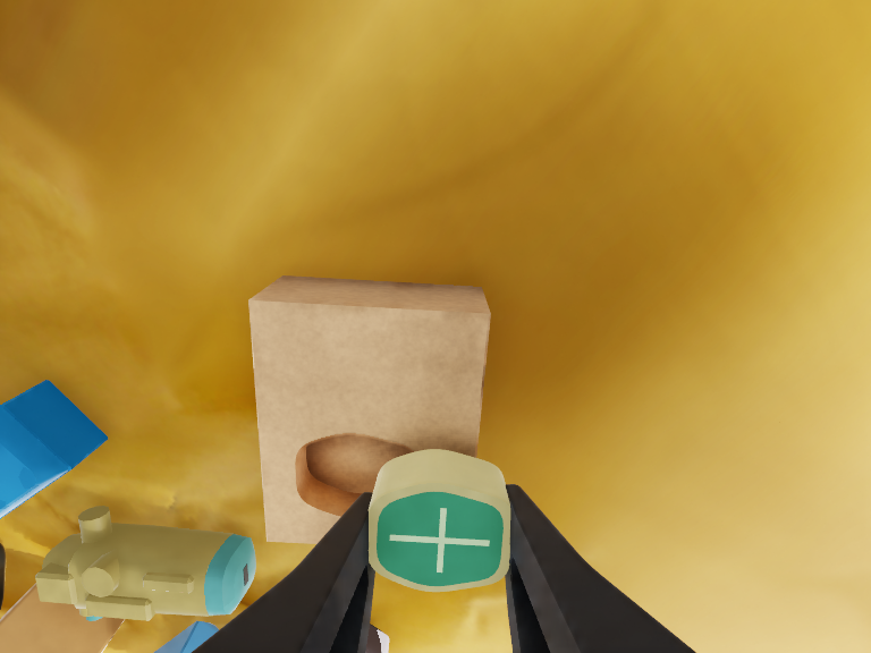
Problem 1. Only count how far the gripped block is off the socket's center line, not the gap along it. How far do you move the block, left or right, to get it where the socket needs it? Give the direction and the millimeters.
20 mm left
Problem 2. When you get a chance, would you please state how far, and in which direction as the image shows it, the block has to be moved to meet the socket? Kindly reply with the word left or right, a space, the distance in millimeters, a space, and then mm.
left 20 mm
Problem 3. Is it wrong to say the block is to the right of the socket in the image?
No
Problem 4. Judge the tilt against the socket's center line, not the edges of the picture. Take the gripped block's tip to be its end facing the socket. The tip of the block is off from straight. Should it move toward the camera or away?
toward
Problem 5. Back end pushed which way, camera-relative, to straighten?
Away from the camera.
